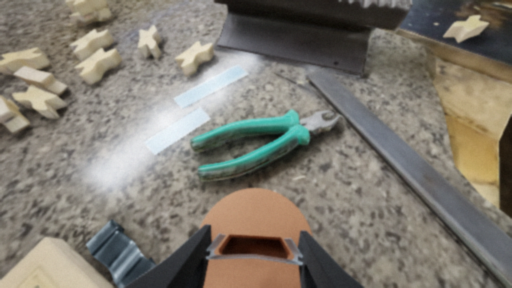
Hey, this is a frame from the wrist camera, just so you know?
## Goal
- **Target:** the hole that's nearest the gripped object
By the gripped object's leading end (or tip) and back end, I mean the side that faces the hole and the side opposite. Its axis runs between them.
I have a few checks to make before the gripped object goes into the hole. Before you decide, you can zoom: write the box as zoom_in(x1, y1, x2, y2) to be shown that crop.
zoom_in(200, 158, 330, 288)
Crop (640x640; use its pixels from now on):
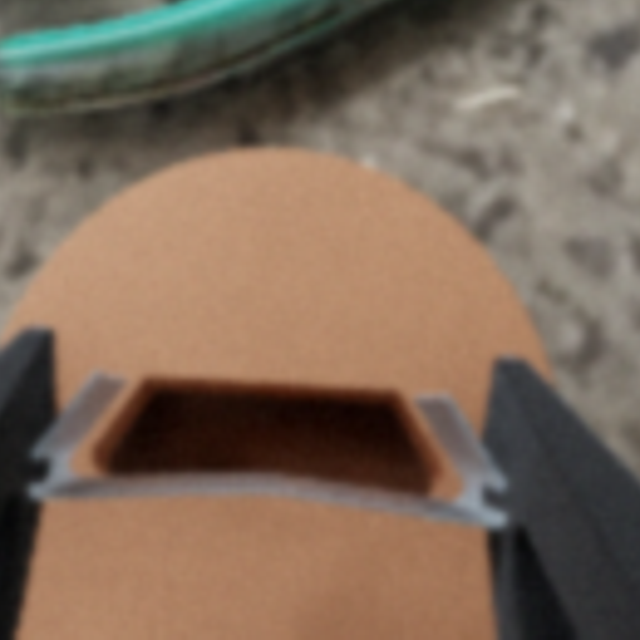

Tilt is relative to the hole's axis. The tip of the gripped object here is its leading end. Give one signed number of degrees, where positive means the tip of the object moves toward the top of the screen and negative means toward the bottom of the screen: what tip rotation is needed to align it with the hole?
-6

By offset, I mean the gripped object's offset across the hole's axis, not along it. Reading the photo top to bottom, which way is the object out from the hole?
Toward the bottom

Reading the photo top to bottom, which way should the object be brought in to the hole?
Toward the top

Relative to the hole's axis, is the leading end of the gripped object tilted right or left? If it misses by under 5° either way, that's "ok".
ok
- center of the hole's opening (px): (269, 433)
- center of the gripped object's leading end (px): (267, 440)
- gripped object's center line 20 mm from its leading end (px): (268, 445)
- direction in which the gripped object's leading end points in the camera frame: [-0.01, 0.43, 0.90]

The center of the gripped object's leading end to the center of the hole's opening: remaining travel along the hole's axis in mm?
Unclear when looking along the axis: roughly 17 to 33 mm. A side view would settle it.
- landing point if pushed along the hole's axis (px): (271, 455)
